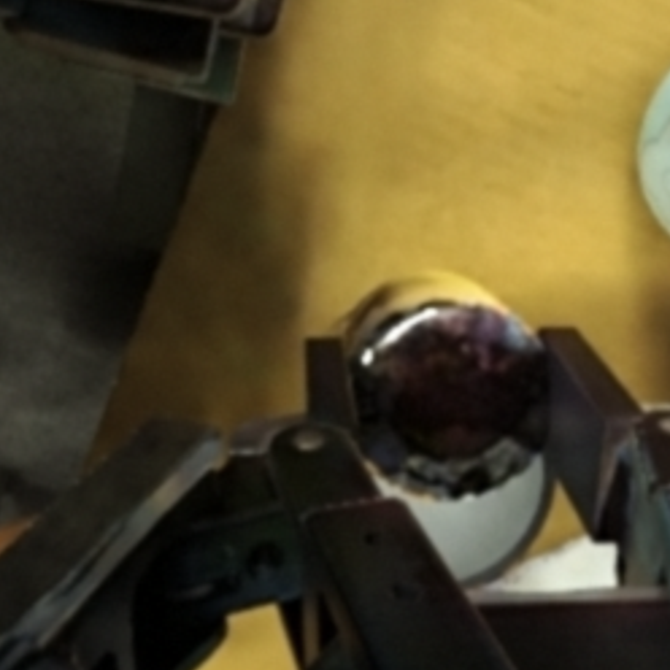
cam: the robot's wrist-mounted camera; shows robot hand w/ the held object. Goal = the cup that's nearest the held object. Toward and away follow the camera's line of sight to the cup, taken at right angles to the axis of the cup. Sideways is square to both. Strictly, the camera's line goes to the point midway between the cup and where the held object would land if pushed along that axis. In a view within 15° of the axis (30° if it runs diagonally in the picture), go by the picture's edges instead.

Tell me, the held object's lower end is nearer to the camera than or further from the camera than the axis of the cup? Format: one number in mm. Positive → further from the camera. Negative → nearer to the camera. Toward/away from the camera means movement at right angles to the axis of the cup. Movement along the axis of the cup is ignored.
-29
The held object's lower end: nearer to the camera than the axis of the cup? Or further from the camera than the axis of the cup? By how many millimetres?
29 mm nearer
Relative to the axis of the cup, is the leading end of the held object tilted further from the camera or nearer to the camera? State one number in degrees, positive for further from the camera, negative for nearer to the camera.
0
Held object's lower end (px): (426, 360)
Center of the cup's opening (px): (426, 478)
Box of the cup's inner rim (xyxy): [311, 368, 542, 582]
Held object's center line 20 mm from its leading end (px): (441, 388)
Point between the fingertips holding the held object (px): (439, 378)
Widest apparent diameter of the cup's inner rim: 231 px
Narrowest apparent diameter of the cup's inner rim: 214 px
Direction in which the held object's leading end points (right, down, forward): [0.03, -0.21, 0.98]
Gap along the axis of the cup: 11 mm
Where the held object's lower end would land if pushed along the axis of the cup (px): (420, 347)
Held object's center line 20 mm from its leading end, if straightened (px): (440, 387)
